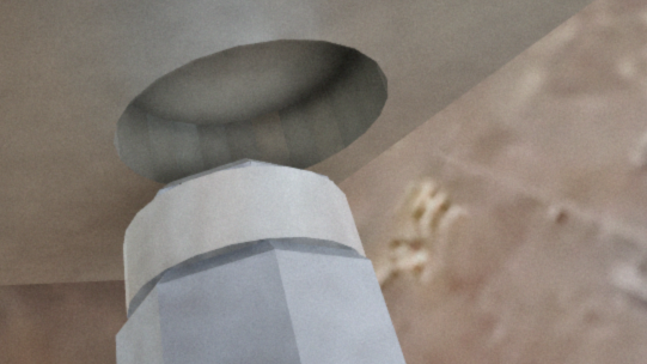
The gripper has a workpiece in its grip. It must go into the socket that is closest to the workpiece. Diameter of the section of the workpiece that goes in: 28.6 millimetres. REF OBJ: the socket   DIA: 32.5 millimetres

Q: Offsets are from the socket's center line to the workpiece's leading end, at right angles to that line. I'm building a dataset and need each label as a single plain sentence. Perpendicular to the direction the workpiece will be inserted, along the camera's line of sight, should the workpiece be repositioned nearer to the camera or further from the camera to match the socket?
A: It should be repositioned nearer to the camera.
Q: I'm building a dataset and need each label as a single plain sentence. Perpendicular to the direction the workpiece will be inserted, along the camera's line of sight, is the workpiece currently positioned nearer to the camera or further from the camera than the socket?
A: It is positioned further from the camera.
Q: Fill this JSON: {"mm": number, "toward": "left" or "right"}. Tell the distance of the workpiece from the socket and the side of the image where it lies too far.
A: {"mm": 4.7, "toward": "left"}
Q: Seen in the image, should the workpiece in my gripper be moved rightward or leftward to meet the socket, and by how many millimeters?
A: Rightward, 4.7 mm
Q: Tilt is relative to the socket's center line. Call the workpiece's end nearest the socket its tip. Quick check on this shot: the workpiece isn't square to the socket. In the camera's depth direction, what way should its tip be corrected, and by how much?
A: Toward the camera, 11°
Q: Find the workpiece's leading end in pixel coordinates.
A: (235, 215)
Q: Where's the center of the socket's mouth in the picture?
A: (254, 128)
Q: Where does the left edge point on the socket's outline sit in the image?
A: (119, 158)
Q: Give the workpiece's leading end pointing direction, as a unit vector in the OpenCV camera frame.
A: [-0.19, -0.78, 0.60]
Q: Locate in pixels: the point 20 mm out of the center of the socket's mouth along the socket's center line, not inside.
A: (294, 292)
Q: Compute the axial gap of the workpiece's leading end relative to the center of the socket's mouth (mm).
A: 6.3
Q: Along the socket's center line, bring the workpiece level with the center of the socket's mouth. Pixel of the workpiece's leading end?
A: (226, 172)
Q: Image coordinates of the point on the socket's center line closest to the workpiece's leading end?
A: (265, 175)
